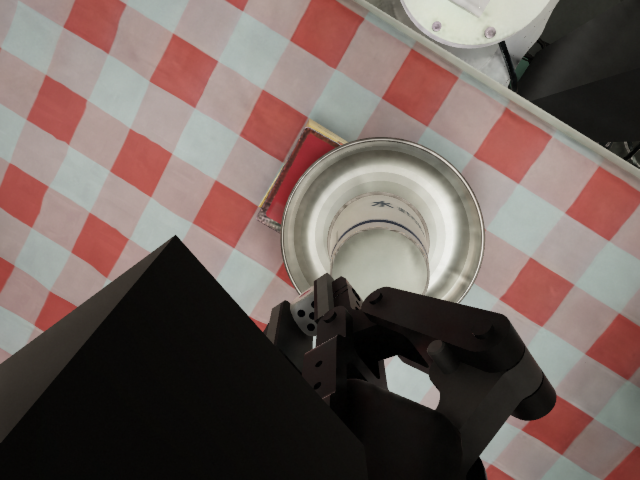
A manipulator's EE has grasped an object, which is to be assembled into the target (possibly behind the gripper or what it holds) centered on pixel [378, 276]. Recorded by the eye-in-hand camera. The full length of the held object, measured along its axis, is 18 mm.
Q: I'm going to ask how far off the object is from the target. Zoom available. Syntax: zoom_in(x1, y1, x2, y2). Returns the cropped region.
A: zoom_in(170, 110, 520, 460)
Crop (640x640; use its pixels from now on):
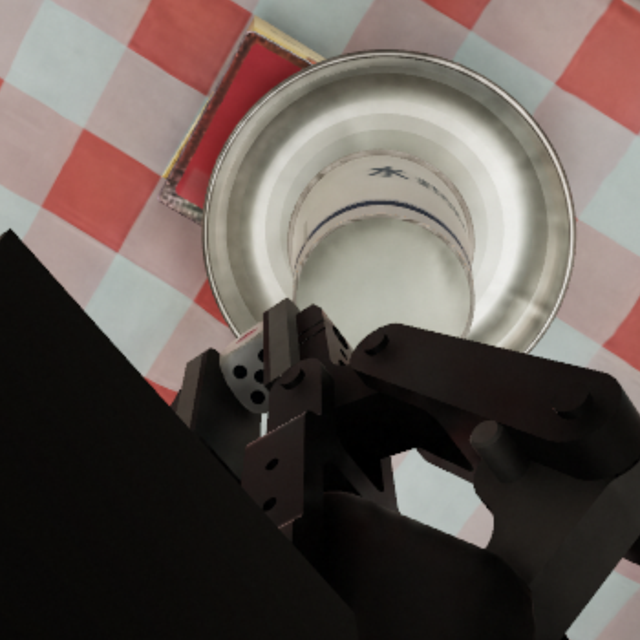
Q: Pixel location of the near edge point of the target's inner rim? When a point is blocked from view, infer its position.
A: (396, 218)
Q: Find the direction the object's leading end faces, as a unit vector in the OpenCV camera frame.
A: [0.14, -0.17, 0.98]
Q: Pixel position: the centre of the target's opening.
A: (381, 304)
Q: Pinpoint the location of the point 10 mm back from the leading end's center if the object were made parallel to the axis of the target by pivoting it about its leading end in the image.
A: (267, 367)
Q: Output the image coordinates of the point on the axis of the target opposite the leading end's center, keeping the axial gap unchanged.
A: (382, 337)
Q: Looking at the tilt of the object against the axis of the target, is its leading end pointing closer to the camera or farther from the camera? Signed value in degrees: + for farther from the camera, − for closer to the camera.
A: 1
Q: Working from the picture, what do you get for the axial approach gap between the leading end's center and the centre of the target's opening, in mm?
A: 30.9
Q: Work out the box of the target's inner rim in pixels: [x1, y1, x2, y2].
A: [296, 218, 470, 386]
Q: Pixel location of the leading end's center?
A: (272, 354)
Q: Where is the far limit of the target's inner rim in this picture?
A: (366, 385)
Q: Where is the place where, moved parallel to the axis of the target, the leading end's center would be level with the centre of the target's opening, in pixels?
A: (284, 319)
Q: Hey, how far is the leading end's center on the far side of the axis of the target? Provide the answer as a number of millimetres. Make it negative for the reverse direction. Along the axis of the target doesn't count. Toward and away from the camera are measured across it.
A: 9.6
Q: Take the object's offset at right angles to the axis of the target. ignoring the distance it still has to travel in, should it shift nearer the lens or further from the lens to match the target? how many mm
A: nearer the lens, 9.6 mm
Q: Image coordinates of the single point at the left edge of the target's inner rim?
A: (295, 289)
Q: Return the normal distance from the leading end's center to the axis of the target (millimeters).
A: 28.7
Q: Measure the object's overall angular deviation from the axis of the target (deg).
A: 2
